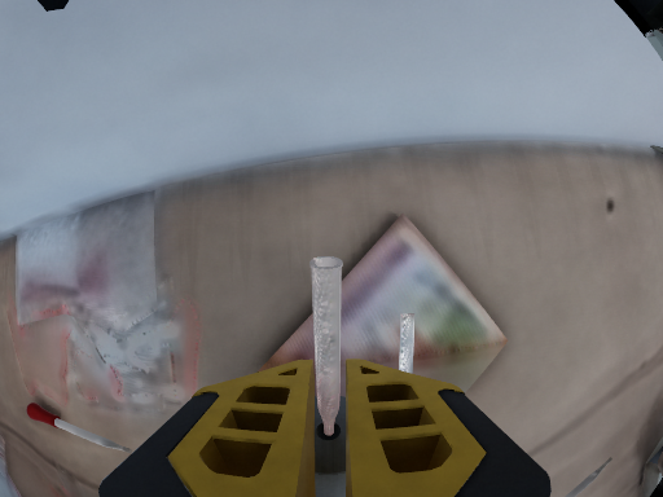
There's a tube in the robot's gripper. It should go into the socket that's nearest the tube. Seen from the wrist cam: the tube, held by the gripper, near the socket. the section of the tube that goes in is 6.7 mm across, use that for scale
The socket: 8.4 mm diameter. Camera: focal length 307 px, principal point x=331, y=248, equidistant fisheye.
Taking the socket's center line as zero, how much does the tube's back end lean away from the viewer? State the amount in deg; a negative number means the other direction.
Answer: 0

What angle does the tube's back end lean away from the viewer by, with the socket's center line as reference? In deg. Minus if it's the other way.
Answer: 0

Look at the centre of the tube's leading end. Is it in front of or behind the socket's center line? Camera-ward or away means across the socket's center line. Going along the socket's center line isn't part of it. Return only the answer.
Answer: In front

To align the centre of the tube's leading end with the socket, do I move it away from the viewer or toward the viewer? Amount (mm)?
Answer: Away, 2.2 mm

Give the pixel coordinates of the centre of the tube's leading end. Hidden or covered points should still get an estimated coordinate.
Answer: x=329, y=431

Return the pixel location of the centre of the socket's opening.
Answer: x=328, y=430

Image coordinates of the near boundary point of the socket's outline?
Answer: x=328, y=440

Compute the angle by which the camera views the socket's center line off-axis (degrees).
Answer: 35 deg

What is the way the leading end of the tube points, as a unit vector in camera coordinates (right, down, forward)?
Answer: [0.00, 0.94, 0.35]

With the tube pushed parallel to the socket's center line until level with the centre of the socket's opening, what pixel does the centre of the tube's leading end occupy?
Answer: x=329, y=435

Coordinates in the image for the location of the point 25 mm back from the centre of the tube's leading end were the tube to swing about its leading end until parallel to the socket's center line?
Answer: x=328, y=382
